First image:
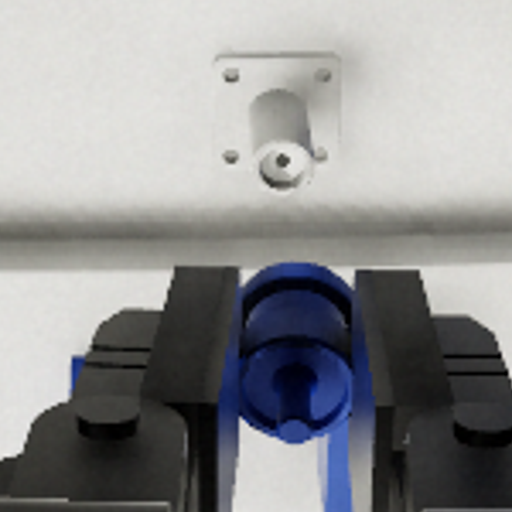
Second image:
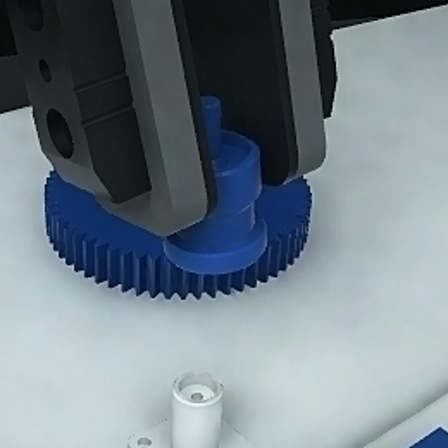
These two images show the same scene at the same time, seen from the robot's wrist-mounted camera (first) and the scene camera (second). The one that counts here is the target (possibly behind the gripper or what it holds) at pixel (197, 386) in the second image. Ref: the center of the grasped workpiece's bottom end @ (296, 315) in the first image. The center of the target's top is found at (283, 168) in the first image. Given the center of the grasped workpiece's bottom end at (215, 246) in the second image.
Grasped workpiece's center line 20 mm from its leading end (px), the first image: (294, 418)
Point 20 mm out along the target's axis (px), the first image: (293, 253)
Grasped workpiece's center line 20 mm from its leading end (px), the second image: (207, 118)
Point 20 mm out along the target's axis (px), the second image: (203, 287)
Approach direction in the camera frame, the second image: [-0.04, 0.86, 0.51]
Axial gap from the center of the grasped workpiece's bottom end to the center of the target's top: 29.0 mm
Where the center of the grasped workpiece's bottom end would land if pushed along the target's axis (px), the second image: (206, 396)
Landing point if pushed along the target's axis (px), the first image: (281, 186)
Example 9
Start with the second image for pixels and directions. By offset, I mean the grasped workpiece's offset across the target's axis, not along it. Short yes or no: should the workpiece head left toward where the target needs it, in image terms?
Yes
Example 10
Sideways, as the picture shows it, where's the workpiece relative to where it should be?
Too far right
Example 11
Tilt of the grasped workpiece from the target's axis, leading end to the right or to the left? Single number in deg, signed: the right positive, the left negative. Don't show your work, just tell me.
6
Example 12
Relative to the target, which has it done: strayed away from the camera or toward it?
toward
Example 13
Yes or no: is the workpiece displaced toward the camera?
Yes
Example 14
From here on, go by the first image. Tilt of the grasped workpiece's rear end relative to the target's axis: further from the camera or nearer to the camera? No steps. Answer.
Nearer
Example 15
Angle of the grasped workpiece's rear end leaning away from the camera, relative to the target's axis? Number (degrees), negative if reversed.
-4
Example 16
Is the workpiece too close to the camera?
No.
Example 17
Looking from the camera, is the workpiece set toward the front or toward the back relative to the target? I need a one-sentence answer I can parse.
It is set toward the back.
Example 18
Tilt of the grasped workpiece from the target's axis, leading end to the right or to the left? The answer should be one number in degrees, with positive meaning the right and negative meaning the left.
4
